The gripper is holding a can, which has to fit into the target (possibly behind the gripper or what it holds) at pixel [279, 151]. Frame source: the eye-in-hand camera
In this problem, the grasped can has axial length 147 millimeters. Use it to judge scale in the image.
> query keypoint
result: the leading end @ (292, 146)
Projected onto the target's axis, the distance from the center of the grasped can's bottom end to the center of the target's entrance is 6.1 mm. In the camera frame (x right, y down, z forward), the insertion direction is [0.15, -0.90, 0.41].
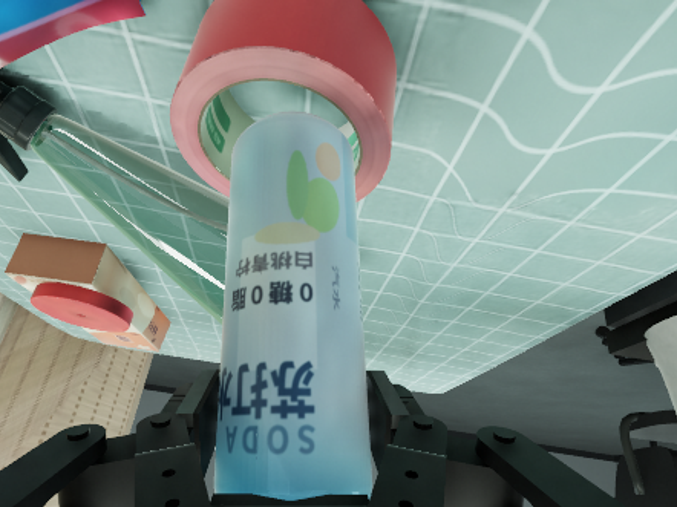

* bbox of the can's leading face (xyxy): [241, 108, 343, 176]
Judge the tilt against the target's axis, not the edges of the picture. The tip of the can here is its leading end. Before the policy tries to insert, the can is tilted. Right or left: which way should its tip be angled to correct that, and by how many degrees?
Right, 10 degrees
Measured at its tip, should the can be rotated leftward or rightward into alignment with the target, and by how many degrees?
Rightward, 10°
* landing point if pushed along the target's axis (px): (294, 135)
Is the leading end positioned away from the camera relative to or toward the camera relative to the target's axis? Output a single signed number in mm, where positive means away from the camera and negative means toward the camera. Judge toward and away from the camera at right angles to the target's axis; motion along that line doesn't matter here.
-11.7
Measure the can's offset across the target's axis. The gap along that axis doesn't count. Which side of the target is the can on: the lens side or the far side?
the lens side
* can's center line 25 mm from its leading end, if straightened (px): (283, 192)
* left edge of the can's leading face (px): (241, 141)
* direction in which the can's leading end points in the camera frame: [-0.01, -0.95, 0.32]
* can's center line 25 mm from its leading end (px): (292, 196)
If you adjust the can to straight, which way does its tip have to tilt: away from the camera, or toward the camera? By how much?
Away from the camera, 4 degrees
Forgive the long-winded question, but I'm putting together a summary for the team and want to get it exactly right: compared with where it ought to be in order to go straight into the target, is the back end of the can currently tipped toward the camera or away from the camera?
Away
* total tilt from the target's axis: 10°
